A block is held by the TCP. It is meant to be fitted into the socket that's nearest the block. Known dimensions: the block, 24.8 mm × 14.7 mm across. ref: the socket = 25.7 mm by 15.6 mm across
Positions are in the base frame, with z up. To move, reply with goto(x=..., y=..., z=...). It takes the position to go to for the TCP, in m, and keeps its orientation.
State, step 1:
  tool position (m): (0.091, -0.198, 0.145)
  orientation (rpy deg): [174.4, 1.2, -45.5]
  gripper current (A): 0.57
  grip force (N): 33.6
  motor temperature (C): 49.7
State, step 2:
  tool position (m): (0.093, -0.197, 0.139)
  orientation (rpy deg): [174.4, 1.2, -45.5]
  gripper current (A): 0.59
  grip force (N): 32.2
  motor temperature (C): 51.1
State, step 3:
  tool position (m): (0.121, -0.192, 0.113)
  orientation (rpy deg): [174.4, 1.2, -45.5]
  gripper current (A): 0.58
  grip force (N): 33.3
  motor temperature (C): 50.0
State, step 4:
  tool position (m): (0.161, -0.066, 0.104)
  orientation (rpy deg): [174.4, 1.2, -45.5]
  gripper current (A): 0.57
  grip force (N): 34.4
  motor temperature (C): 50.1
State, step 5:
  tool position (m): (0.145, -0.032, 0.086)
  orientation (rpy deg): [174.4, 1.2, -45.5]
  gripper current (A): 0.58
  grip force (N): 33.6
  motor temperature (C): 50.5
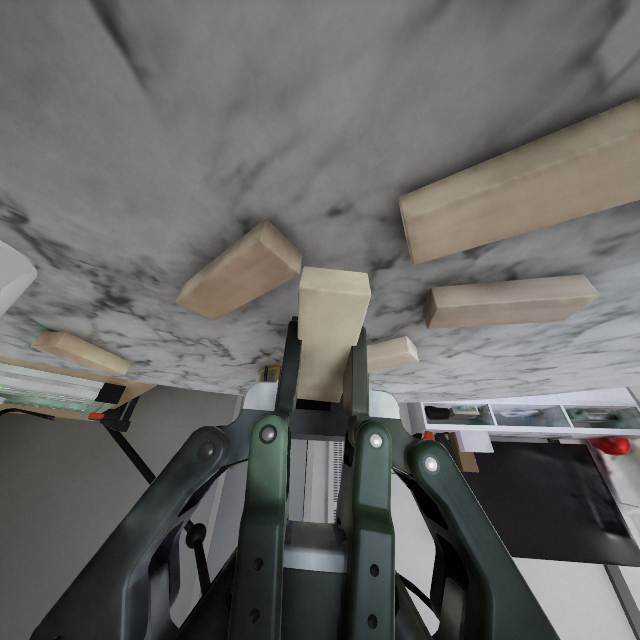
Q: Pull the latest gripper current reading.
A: 0.58 A
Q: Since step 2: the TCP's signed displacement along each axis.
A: (0.052, 0.165, -0.053)
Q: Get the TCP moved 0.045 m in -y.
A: goto(x=0.145, y=-0.077, z=0.086)
